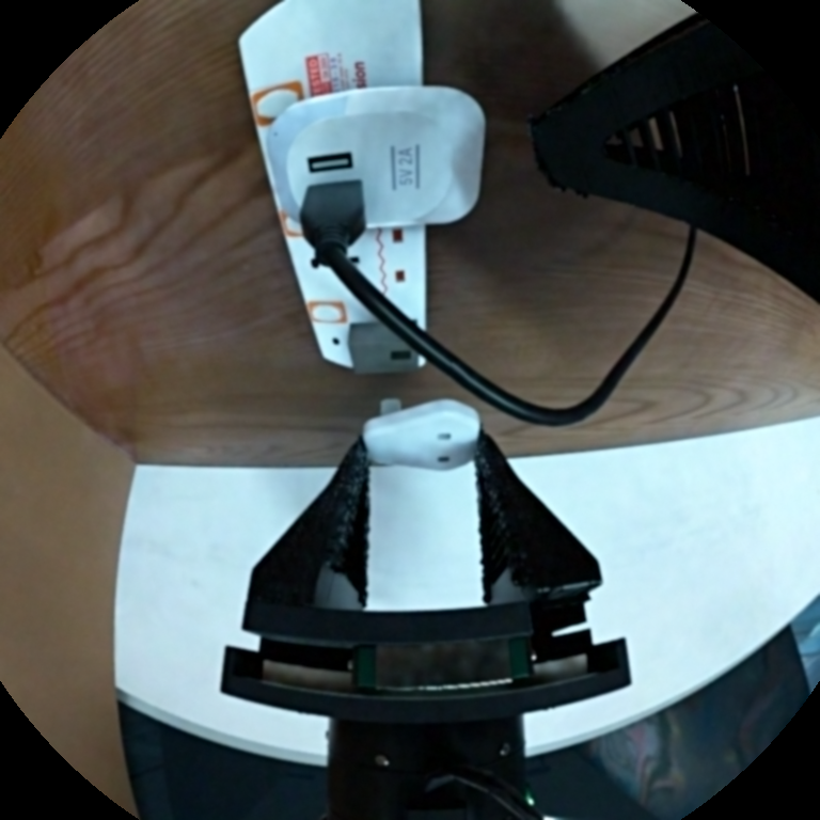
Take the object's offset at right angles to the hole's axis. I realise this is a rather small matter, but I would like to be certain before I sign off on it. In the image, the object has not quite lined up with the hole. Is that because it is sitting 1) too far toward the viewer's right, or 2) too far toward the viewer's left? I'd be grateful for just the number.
2
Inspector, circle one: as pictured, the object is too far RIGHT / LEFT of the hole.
Left
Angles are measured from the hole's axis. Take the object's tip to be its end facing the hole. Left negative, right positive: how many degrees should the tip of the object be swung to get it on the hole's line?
-2°
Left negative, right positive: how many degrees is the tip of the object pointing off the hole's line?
2°
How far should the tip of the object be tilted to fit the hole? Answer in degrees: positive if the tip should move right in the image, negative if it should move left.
-2°
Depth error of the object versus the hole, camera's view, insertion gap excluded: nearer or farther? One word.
nearer
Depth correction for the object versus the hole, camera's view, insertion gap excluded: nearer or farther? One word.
farther
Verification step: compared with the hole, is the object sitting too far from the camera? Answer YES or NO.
NO
